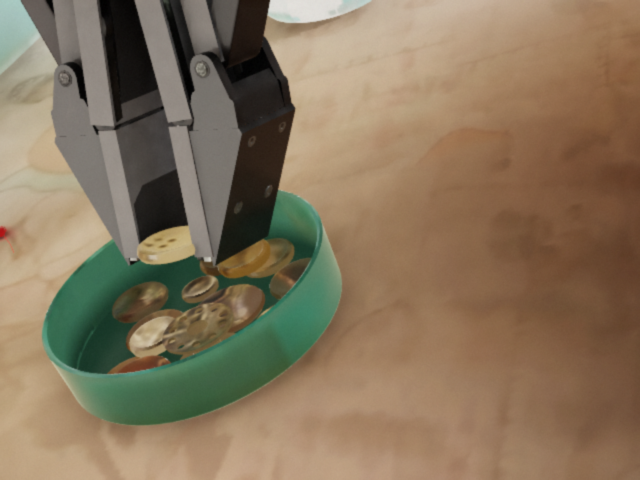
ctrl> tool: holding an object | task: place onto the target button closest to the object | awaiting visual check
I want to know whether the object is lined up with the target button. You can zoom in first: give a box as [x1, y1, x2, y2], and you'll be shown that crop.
[60, 140, 330, 410]
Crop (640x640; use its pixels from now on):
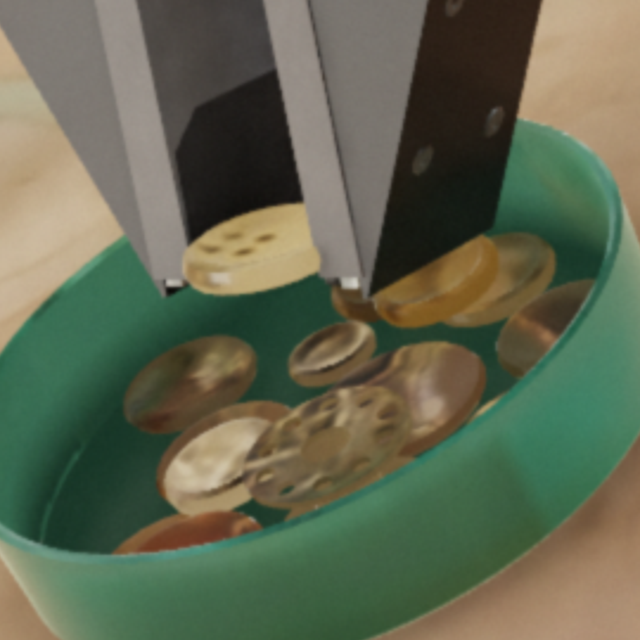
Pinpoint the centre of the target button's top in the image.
[393, 397]
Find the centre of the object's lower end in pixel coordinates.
[270, 265]
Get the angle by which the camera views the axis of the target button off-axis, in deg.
59°
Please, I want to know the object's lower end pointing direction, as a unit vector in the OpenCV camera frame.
[0.24, 0.90, 0.36]
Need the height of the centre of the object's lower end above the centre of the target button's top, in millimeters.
27.0 mm
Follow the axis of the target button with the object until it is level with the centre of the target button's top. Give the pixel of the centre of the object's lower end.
[360, 446]
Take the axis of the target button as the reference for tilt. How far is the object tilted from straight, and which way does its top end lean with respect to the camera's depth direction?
8 degrees, top end away from the camera
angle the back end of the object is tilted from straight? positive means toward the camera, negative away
-8°
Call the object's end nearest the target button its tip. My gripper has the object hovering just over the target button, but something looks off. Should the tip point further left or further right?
Further right.
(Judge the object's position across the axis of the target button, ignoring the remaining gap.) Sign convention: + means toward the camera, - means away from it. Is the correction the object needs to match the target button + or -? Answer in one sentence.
The correction is -.
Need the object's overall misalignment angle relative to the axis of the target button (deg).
12°
